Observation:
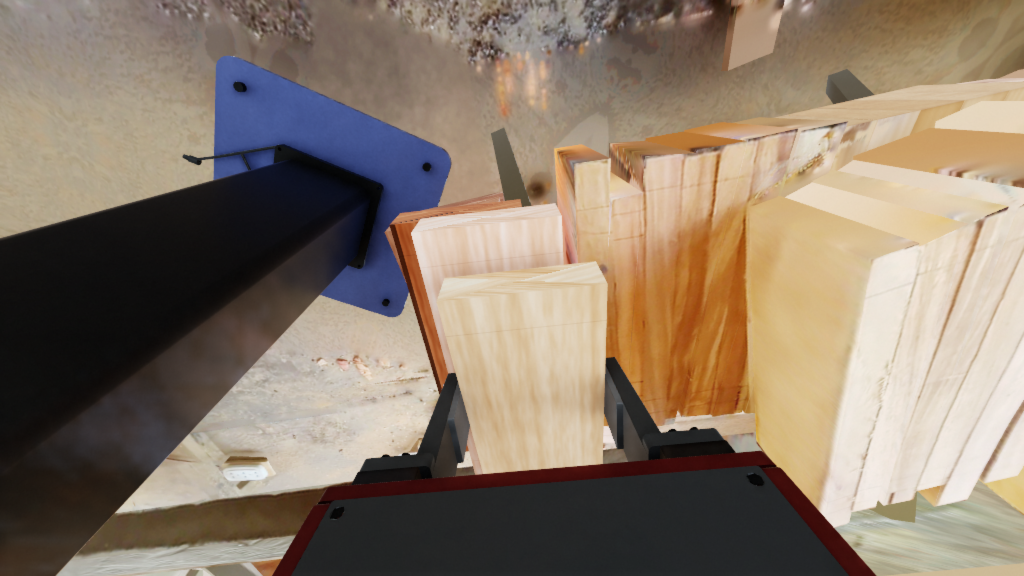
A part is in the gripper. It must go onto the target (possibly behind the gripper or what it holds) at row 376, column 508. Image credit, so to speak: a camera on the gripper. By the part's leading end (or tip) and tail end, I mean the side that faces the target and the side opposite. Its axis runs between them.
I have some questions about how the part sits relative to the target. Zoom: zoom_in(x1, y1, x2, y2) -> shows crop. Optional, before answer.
zoom_in(230, 86, 720, 576)
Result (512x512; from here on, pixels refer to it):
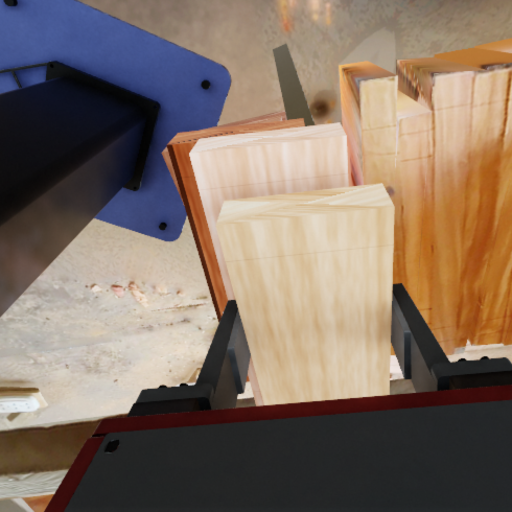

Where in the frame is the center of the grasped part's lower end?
[319, 337]

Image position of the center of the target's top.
[291, 303]

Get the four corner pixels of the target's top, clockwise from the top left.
[188, 153], [347, 134], [357, 398], [256, 408]

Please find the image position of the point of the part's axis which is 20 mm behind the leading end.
[322, 366]

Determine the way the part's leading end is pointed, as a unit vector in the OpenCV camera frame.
[-0.01, -0.50, 0.87]

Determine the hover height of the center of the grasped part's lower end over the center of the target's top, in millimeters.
9 mm

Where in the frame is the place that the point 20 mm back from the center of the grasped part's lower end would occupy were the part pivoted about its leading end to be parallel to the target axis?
[322, 365]

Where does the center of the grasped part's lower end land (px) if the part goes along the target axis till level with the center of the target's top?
[318, 325]

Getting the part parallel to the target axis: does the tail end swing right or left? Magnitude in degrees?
Right, 1°

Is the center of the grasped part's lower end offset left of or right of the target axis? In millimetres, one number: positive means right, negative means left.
16

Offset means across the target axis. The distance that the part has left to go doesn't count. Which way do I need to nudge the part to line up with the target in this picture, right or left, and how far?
Left, 16 mm

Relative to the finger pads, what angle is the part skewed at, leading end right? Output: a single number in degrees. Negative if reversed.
0

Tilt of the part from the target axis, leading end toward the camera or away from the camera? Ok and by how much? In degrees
Toward, 1°

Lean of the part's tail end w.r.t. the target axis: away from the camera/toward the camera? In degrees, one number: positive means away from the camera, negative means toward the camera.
1

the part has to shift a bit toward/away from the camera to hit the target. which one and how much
toward, 20 mm

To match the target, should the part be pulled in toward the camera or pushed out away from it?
Pulled in

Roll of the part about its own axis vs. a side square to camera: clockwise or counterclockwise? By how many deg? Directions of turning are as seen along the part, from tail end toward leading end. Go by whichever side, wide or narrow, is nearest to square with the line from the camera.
Counterclockwise, 1°

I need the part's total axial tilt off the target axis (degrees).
1°
